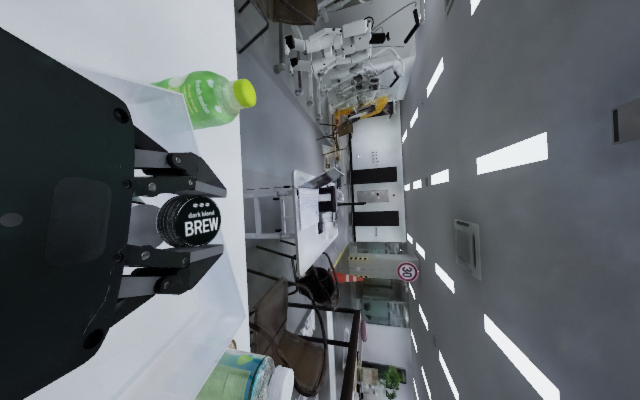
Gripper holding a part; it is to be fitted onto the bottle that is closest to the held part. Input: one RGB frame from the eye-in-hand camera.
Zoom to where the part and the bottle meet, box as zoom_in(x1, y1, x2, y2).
zoom_in(90, 140, 260, 310)
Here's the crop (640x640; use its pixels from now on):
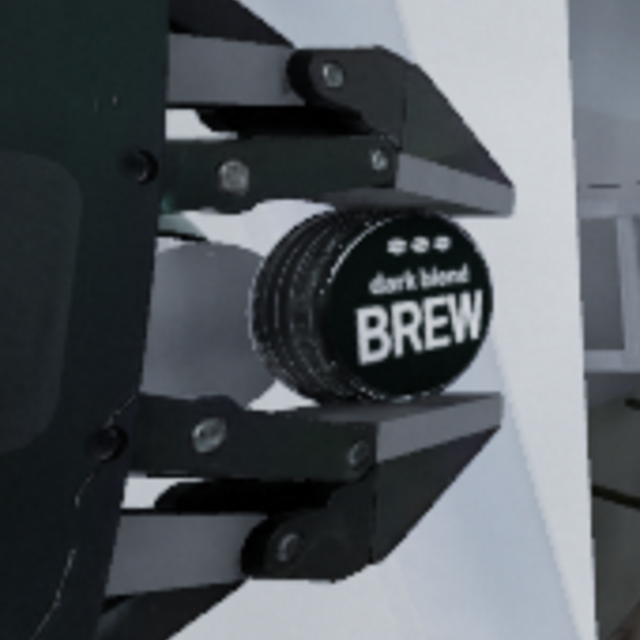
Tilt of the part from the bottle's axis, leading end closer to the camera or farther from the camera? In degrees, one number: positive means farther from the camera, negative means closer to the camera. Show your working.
If it were straight, the part would be seen about 40° from end-on
It's seen about 36° from end-on
Its rear end leans 40 - 36 = 4° closer to the camera, so its leading end points farther from the camera
Final answer: +4
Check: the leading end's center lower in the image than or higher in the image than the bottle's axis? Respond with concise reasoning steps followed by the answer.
Leading end at [351, 304], bottle at [209, 330]
Gap along the axis ≈ 20.0 mm
Pushed straight on, it lands at [274, 305]
Its miss has a component of 23.9 px up in the image
Scale that way ≈ 5.15 px/mm
Offset = 23.9 / 5.15 = 4.6 mm
Final answer: higher
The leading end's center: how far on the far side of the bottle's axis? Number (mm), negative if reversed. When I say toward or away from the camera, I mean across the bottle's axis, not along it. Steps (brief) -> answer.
Leading end at [351, 304], bottle at [209, 330]
Gap along the axis ≈ 20.0 mm
Pushed straight on, it lands at [274, 305]
Its miss has a component of 62.5 px farther from the camera
Scale that way ≈ 5.53 px/mm
Offset = 62.5 / 5.53 = 11.3 mm
Final answer: +11.3
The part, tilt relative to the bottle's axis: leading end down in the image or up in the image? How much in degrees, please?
1 degree up
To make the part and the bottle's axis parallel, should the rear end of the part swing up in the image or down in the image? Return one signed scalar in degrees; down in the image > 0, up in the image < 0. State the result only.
-1
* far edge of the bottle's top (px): [300, 327]
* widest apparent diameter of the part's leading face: 202 px
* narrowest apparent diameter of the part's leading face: 186 px
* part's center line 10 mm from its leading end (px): [389, 303]
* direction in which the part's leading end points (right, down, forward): [-0.95, 0.04, 0.31]
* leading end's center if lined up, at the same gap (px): [291, 329]
